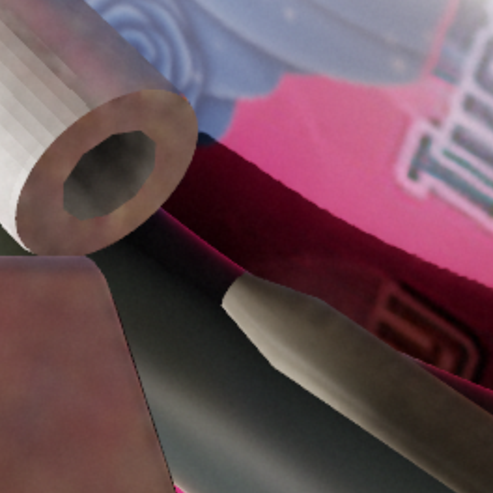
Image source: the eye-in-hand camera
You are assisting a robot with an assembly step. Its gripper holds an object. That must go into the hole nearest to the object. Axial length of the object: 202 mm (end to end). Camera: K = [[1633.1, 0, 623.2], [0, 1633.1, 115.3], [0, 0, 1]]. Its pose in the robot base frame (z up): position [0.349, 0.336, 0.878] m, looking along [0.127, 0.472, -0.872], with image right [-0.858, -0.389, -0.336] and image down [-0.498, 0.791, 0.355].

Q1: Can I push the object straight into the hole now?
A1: Not yet. Swing the object's tail end 10° left and 12° toward the camera, pivoting on its leading end. Move the object 3.5 mm toward the camera. Then guide it straight in.
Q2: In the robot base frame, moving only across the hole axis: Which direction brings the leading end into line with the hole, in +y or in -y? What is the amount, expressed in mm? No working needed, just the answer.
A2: -y, 2.1 mm
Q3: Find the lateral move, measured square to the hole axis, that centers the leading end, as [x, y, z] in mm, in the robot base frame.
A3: [0.9, -2.1, 2.8]
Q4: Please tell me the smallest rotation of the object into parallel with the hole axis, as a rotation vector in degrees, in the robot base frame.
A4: [0, 15, 1]
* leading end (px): (234, 289)
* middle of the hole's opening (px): (110, 175)
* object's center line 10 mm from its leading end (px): (339, 362)
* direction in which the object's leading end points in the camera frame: [-0.83, -0.53, 0.15]
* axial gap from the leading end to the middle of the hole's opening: 13.0 mm
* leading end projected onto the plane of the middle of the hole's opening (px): (134, 188)
